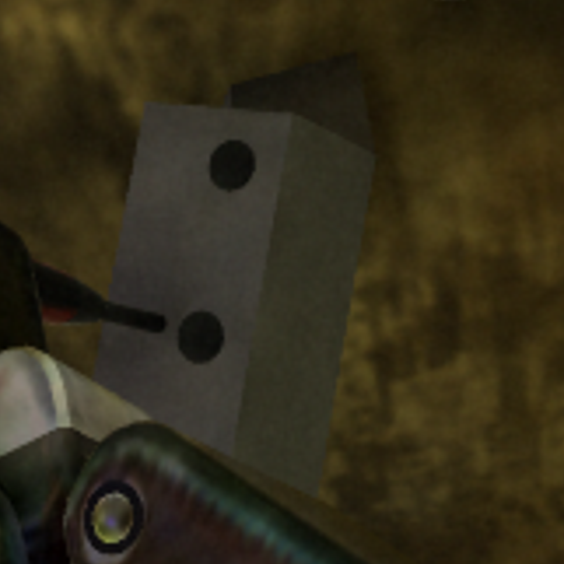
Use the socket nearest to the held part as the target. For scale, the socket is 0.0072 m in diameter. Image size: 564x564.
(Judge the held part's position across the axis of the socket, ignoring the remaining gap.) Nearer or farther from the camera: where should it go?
nearer
